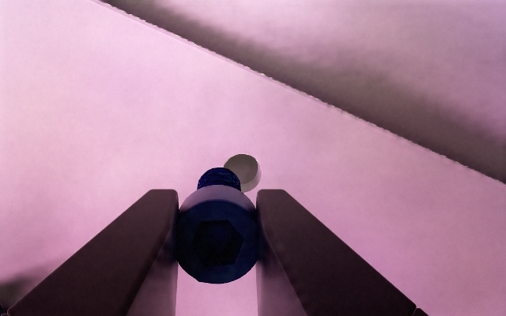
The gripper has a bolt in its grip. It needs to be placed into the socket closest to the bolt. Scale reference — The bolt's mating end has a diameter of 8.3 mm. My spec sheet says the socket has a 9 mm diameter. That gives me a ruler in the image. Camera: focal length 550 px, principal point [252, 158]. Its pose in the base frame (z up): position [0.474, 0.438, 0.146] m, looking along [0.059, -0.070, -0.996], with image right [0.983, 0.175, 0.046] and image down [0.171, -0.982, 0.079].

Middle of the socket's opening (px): [242, 173]
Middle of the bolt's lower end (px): [219, 187]
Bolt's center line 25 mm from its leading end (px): [215, 233]
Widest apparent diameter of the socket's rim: 38 px
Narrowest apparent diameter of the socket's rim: 38 px
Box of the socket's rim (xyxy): [222, 153, 260, 192]
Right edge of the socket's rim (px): [261, 173]
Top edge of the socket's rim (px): [242, 153]
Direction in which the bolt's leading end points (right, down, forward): [-0.04, -0.22, 0.97]
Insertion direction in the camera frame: [-0.05, -0.08, 1.00]

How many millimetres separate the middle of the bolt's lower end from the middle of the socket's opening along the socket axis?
Unclear from nearly end-on: about 14 to 28 mm. A side view would settle it.
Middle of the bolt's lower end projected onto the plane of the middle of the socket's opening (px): [220, 174]
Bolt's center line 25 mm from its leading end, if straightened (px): [216, 209]
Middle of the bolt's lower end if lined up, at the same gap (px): [245, 186]

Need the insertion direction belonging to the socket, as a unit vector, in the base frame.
[0.00, 0.00, -1.00]

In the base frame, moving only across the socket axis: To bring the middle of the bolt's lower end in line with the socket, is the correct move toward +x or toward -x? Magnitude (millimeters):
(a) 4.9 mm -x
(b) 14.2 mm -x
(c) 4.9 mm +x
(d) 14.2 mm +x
c

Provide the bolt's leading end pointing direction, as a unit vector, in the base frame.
[-0.02, 0.14, -0.99]

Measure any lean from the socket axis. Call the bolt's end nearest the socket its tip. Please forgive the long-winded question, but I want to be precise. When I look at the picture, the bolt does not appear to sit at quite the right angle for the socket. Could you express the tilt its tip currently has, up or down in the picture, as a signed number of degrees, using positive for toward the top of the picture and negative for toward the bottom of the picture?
+8°
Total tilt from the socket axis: 8°
